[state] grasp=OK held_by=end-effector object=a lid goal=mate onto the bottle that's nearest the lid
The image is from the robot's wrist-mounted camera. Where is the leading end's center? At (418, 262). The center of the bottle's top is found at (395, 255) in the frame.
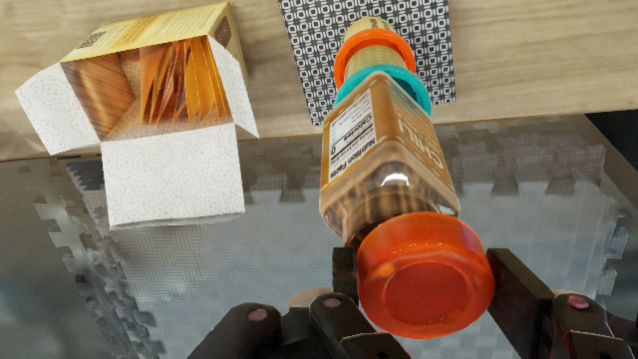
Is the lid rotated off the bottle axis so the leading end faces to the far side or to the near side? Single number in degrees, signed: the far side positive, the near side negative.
1.7
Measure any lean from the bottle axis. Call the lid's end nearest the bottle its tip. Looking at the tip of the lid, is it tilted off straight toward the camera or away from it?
Away
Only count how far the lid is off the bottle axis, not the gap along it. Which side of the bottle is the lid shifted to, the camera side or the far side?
The far side, 2.6 mm.
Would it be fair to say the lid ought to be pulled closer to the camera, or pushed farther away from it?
pulled
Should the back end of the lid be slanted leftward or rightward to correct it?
It should be slanted leftward.
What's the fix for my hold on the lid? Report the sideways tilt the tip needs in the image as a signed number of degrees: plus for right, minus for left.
1.5°
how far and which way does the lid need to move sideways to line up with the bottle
7.6 mm left
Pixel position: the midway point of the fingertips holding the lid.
(417, 270)
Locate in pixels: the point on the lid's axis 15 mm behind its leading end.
(426, 294)
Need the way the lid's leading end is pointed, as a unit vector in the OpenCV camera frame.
[0.01, -0.54, 0.84]
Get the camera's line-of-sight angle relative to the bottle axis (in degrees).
43.7°
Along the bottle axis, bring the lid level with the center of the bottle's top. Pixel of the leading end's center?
(418, 258)
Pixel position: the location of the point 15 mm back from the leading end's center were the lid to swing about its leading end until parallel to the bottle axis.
(425, 295)
